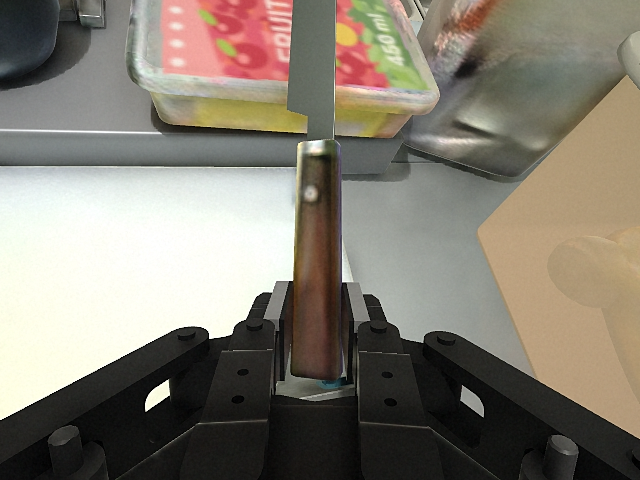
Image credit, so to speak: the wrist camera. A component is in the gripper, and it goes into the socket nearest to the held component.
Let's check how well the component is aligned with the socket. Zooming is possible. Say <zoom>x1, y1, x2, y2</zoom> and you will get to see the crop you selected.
<zoom>210, 190, 420, 400</zoom>
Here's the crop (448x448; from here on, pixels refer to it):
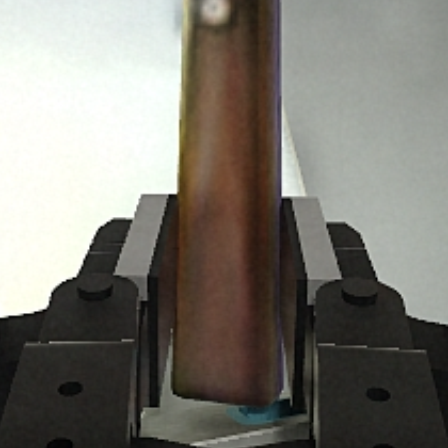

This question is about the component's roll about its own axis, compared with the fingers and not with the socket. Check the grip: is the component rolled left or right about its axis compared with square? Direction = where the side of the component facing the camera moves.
Left

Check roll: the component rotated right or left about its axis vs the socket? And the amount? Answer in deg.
37° left

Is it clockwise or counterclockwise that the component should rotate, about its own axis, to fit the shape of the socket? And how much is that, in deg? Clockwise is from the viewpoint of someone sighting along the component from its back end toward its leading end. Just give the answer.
37° counterclockwise

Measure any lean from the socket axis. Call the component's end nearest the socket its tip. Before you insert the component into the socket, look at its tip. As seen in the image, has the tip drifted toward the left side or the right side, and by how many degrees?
The left side, 6 degrees

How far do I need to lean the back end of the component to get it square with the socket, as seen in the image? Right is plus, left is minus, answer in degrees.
-6°

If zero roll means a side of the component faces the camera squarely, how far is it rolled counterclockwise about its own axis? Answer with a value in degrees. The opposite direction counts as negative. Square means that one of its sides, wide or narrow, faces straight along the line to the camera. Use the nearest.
-20

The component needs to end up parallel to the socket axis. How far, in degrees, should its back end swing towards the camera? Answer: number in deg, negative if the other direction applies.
-2

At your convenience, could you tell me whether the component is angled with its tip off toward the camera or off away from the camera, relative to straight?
Away

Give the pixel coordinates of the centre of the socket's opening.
(297, 405)

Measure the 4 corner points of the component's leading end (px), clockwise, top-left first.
(168, 400), (189, 387), (284, 397), (268, 412)

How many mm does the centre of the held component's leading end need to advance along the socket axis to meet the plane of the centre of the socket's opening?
2 mm

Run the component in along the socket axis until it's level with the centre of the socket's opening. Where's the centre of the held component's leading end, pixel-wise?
(228, 411)
